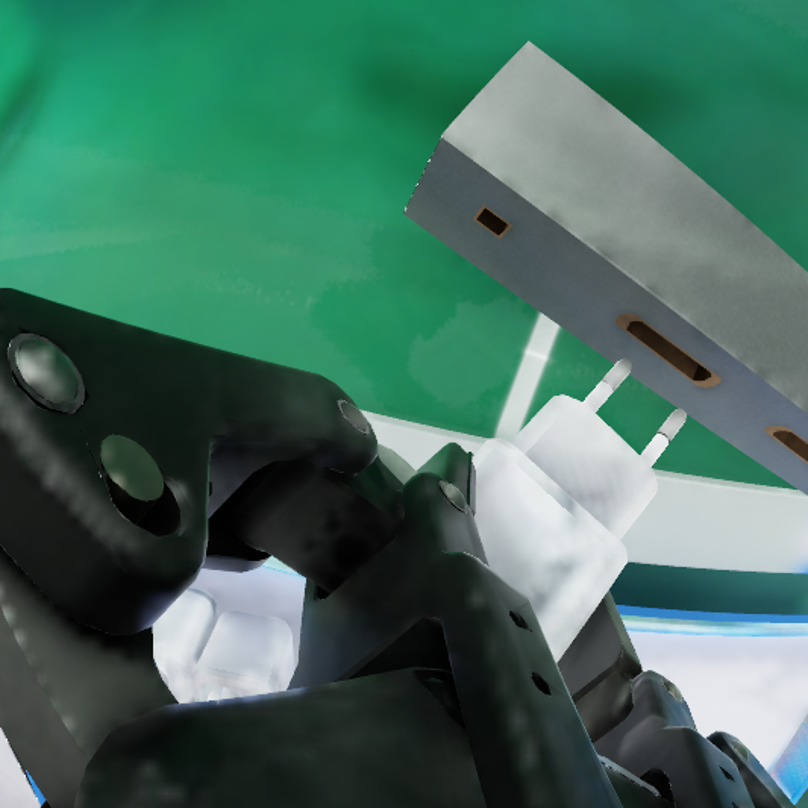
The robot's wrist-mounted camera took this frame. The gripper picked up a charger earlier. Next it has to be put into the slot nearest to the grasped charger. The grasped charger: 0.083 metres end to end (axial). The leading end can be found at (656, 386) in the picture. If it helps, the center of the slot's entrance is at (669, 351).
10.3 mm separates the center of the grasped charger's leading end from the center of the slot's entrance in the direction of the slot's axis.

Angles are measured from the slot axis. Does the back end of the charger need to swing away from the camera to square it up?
Yes
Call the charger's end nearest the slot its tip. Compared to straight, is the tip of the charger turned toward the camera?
No
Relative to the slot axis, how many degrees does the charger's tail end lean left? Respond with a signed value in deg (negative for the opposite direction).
13.6
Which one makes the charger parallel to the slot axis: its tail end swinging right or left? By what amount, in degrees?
13.6° right
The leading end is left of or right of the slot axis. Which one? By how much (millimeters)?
0.4 mm right
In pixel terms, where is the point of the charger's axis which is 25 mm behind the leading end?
(595, 459)
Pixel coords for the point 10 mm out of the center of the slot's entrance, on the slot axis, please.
(655, 384)
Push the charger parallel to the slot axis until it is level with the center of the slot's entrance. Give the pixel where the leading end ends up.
(670, 352)
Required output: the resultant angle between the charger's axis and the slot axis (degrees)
14.7
